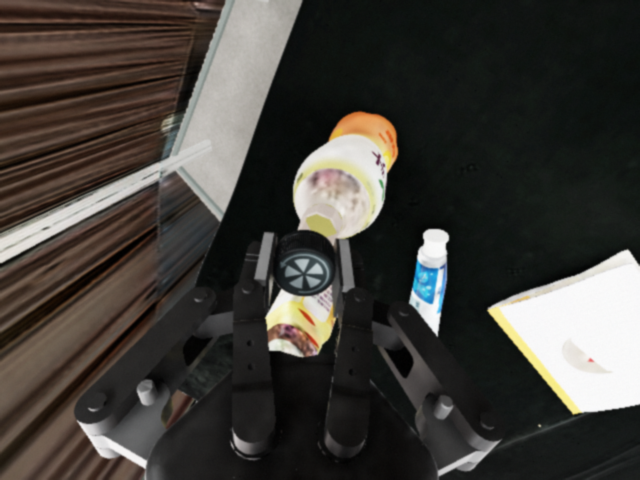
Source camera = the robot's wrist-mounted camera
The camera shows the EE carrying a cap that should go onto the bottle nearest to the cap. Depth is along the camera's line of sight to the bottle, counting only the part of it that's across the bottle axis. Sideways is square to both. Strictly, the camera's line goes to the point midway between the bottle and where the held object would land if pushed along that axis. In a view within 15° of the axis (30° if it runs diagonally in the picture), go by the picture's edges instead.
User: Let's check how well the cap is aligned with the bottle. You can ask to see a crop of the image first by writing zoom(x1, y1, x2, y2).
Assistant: zoom(240, 170, 380, 310)
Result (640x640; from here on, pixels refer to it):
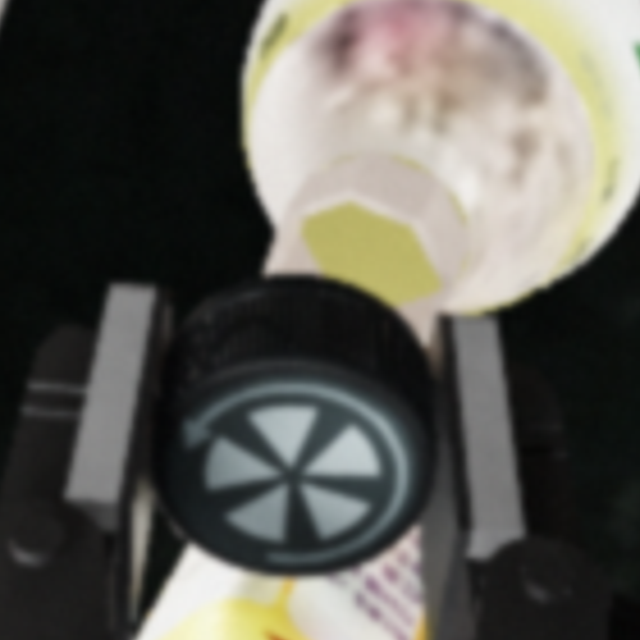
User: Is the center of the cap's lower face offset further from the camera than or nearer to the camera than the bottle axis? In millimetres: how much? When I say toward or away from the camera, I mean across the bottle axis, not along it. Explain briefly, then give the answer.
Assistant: Leading end at [296, 388], bottle at [357, 280]
Gap along the axis ≈ 28.5 mm
Pushed straight on, it lands at [360, 272]
Its miss has a component of 8.9 px nearer to the camera
Scale that way ≈ 6.41 px/mm
Offset = 8.9 / 6.41 = 1.4 mm
Answer: 1.4 mm nearer
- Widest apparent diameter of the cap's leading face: 273 px
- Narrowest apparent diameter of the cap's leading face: 221 px
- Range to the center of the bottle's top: 21.0 cm
